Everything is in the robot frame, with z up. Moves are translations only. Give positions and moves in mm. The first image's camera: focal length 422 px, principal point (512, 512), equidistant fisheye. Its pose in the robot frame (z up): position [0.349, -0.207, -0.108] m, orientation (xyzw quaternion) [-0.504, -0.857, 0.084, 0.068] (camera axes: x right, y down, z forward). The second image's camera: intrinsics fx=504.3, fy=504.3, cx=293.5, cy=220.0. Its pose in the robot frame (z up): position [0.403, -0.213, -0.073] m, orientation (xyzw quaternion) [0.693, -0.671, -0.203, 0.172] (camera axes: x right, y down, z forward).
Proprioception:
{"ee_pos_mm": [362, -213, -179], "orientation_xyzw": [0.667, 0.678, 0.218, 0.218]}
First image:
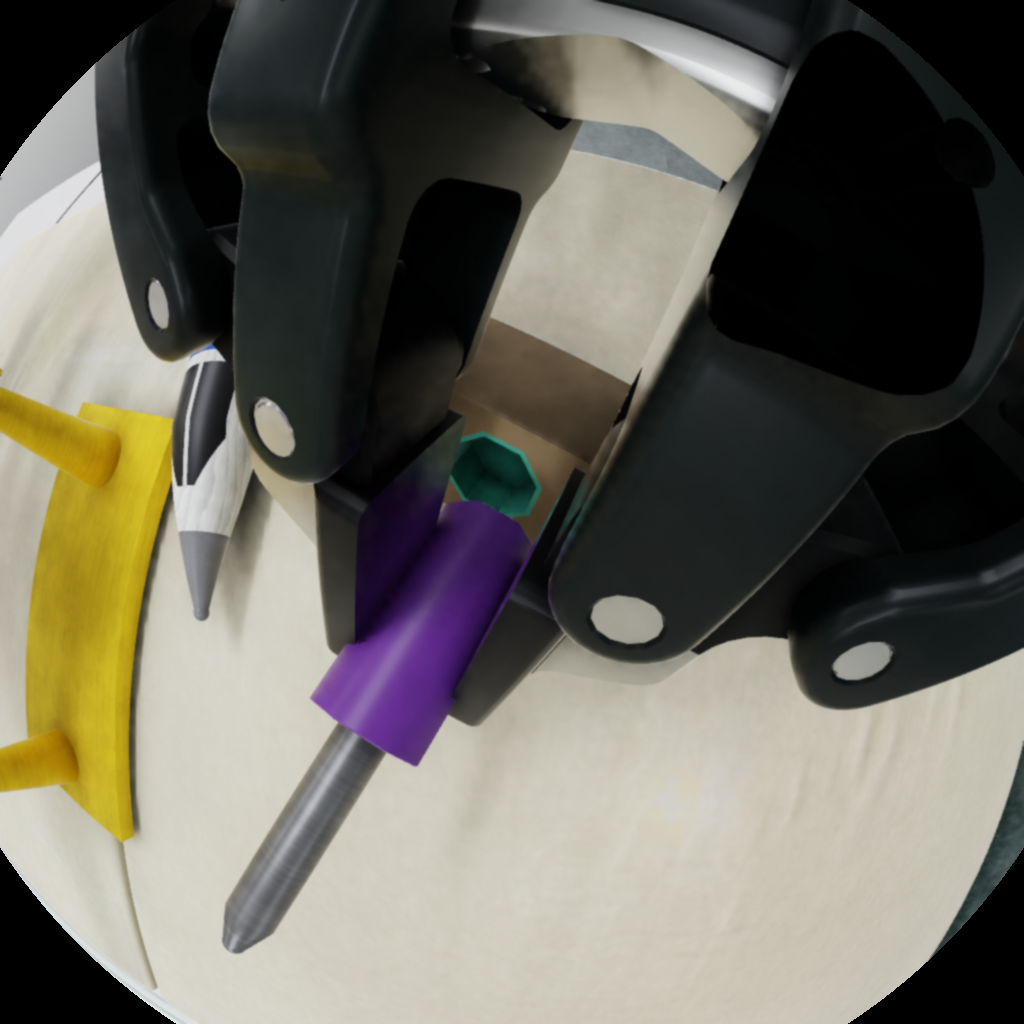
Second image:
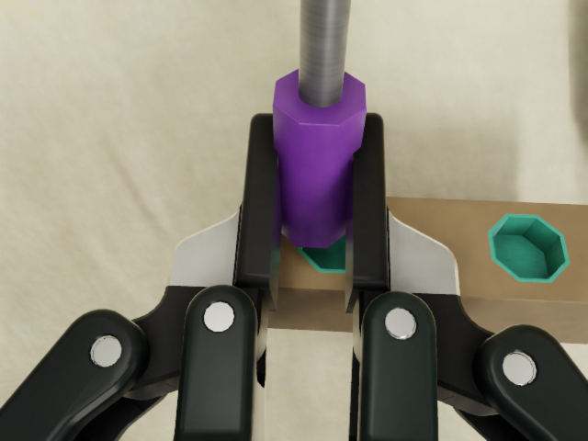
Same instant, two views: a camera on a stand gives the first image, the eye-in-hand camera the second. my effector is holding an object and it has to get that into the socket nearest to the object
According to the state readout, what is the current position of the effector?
[362, -213, -179]
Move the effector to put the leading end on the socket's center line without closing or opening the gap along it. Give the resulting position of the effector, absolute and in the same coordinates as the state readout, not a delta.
[363, -219, -181]
